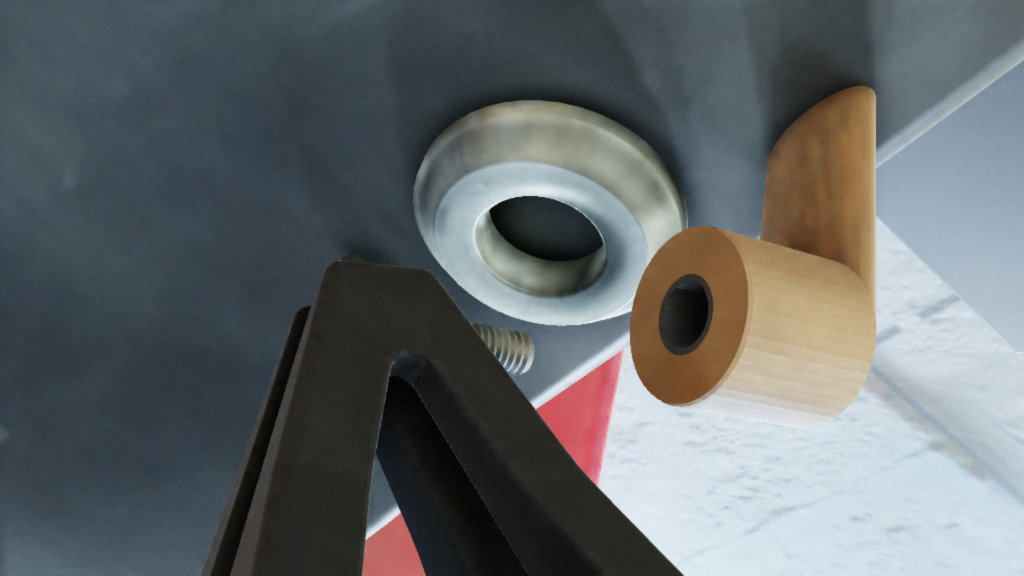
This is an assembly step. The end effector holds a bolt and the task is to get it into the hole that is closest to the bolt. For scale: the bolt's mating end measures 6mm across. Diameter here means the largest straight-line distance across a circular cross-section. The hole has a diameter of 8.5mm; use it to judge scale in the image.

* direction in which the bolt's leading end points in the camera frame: [0.88, 0.19, 0.43]
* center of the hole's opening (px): [685, 314]
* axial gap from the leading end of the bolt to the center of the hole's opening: 8.3 mm
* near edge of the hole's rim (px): [707, 318]
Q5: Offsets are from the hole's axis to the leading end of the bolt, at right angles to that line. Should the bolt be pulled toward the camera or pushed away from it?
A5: pulled
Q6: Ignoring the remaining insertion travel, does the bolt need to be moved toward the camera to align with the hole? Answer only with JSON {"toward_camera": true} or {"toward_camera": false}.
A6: {"toward_camera": true}
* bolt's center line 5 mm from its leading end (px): [493, 348]
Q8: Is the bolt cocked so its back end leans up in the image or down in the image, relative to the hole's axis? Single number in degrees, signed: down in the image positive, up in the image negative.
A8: 1
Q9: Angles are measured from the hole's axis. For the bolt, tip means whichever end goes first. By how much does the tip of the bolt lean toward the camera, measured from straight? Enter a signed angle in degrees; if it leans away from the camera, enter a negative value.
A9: 5°
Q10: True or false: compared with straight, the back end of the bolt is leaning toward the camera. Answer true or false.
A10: false
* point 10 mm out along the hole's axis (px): [620, 299]
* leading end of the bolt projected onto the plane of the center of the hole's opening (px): [575, 364]
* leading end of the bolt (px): [525, 354]
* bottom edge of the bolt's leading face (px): [521, 376]
